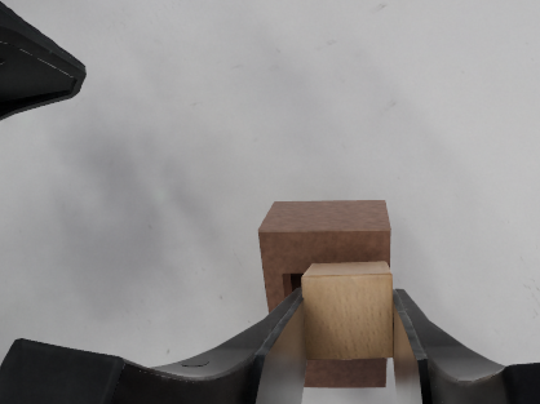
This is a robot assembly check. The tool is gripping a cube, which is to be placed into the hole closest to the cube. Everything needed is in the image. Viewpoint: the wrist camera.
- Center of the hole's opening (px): [320, 304]
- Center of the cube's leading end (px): [350, 298]
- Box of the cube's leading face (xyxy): [311, 260, 388, 334]
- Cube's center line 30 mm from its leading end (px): [348, 318]
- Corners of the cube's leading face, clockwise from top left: [311, 263], [386, 260], [388, 332], [315, 334]
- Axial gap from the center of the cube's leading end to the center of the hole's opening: 11 mm
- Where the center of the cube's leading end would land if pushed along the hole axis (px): [350, 284]
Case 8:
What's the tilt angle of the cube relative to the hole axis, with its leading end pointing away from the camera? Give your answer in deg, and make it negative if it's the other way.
+19.5
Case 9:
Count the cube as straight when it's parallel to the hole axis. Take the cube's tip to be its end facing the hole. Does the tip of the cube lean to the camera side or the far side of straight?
It leans to the far side, by 19.5°.
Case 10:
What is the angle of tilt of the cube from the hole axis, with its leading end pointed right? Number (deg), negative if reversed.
+2.2
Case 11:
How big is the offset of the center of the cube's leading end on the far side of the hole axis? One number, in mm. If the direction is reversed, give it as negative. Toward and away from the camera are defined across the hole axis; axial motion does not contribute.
-12
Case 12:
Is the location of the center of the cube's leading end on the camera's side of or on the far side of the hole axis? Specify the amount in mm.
Camera's side, 12 mm
